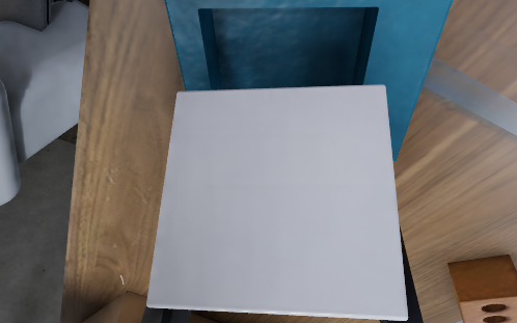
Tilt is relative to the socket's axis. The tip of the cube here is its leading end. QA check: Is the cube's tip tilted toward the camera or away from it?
The tip is tilted 22° toward the camera.

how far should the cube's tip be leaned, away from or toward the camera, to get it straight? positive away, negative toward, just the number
+22°

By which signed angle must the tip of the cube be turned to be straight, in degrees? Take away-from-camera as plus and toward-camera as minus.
+22°

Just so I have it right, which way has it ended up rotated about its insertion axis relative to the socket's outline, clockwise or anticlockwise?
Anticlockwise
